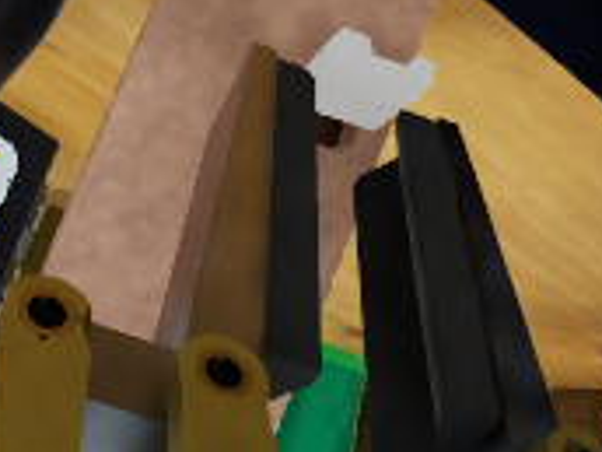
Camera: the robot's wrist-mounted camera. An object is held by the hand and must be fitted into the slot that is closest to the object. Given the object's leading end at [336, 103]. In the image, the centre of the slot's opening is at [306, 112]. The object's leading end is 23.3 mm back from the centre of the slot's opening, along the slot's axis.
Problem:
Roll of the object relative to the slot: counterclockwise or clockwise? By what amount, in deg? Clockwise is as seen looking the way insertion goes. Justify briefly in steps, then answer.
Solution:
Across its leading end, its midline runs from [289, 86] to [382, 119]
Matched to the slot, that would run from [289, 83] to [381, 122]
So it's rolled about 4° counterclockwise
Answer: counterclockwise, 4°

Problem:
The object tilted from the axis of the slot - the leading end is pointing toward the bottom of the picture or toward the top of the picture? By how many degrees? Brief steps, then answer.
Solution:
Leading end at [336, 103]
20 mm back along its center line: [378, 62]
If it were straight, that would be at [367, 94]
The difference has a component of 32.4 px toward the top of the picture
At about 5.84 px/mm, that's 32.4 / 5.84 = 5.5 mm
Its rear end leans asin(5.5 / 20) = 16° that way, so its leading end points toward the bottom of the picture
Answer: down, 16°

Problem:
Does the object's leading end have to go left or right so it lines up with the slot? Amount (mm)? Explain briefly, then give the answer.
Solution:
Leading end at [336, 103], slot at [306, 112]
Gap along the axis ≈ 23.3 mm
Pushed straight in, it lands at [307, 111]
Its miss has a component of 1.1 px right
Scale that way ≈ 4.51 px/mm
Offset = 1.1 / 4.51 = 0.2 mm
Answer: left, 0.2 mm

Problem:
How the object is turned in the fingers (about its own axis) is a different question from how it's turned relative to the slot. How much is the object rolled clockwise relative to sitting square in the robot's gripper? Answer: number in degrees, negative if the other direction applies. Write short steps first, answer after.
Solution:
Across its leading end, its midline runs from [289, 86] to [382, 119]
Square in the fingers, that would run from [289, 85] to [381, 120]
So it's rolled about 2° counterclockwise
Answer: -2
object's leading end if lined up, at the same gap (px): [334, 103]
